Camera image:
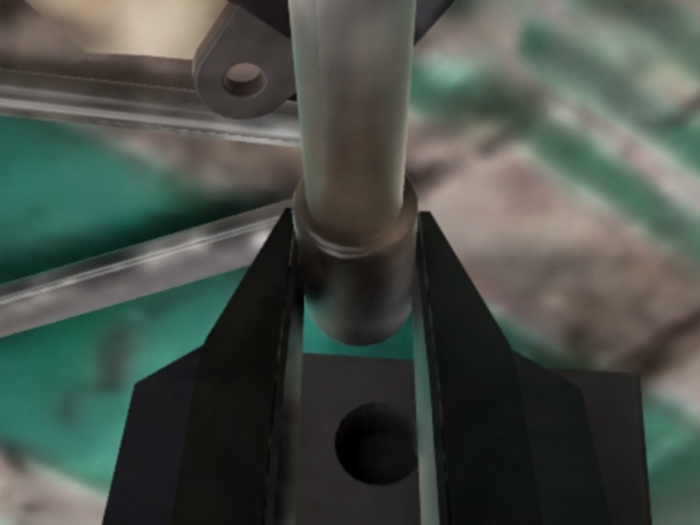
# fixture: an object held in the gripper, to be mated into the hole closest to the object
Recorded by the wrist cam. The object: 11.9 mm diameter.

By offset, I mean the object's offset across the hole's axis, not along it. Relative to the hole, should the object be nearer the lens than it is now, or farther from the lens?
Farther

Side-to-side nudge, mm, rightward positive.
2.0 mm

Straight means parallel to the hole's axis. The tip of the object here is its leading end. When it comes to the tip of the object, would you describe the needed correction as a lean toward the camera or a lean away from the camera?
Toward
